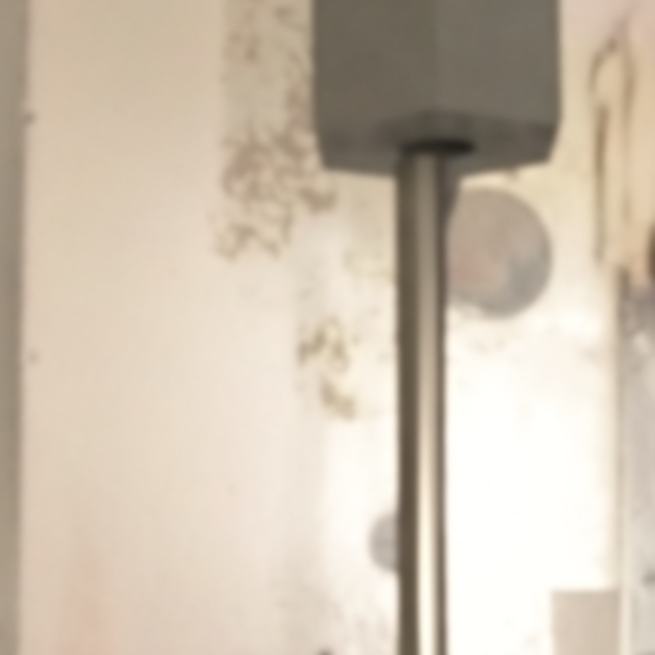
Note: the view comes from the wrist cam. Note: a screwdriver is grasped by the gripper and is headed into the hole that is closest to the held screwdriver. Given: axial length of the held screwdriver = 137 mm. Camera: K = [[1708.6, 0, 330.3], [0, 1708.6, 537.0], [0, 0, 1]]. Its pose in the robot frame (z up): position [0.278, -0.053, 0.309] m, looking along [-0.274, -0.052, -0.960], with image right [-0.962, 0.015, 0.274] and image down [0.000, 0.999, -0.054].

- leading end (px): (420, 159)
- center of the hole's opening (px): (436, 149)
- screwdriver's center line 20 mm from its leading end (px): (423, 379)
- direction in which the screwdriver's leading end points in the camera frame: [-0.01, -0.99, 0.10]
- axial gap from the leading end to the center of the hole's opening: 1.4 mm
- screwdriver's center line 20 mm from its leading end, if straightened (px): (424, 381)
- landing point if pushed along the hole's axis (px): (420, 144)
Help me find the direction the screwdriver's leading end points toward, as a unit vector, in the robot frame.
[-0.02, -1.00, -0.05]
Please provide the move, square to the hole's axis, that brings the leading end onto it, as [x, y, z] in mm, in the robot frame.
[-2.0, 0.0, -1.2]
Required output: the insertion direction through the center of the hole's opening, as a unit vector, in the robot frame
[0.00, -1.00, 0.00]
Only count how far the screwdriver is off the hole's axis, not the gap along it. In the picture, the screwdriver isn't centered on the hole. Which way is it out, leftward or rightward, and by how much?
Leftward, 1.5 mm
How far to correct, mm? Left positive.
-1.5 mm
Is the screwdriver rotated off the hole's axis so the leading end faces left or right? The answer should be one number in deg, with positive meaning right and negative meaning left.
0.1
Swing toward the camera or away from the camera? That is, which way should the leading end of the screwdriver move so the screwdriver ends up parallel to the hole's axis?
toward
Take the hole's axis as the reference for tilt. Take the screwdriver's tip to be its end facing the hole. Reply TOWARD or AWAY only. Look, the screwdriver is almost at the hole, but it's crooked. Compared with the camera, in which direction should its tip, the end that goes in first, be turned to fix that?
TOWARD
